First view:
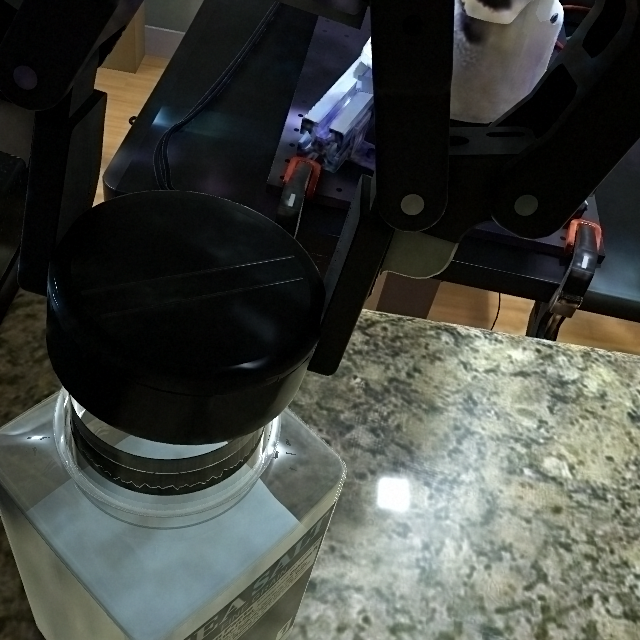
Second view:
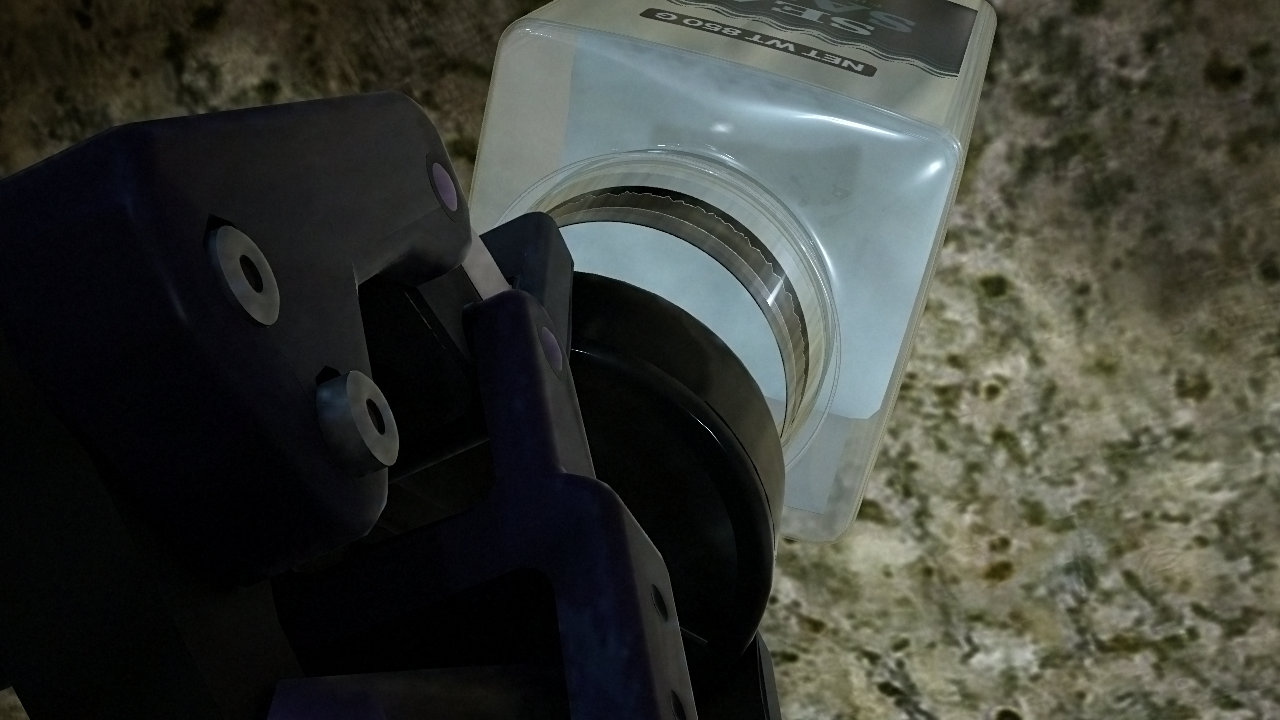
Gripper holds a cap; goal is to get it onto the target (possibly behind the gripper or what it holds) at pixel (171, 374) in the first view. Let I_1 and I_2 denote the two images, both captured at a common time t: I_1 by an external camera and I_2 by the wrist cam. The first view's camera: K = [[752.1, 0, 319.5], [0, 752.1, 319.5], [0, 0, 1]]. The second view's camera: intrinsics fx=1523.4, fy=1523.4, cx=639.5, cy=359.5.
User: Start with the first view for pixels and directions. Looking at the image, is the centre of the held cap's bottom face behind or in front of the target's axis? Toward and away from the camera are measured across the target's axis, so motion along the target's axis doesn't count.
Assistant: In front
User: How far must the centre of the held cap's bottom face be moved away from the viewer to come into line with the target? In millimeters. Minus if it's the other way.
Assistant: 3.9
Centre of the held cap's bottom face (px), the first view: (181, 339)
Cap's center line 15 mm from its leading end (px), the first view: (192, 290)
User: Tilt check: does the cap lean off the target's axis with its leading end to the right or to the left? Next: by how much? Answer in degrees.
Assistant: Left, 7°
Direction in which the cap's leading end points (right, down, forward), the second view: [0.16, -0.45, 0.88]
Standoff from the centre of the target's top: 17.5 mm
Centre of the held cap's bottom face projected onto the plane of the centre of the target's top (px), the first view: (179, 387)
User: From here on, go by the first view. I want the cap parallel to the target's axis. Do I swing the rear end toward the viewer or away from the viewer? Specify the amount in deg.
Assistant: Toward, 1°
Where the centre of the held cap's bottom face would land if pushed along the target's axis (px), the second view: (605, 410)
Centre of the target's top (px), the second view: (618, 384)
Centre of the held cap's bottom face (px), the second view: (568, 465)
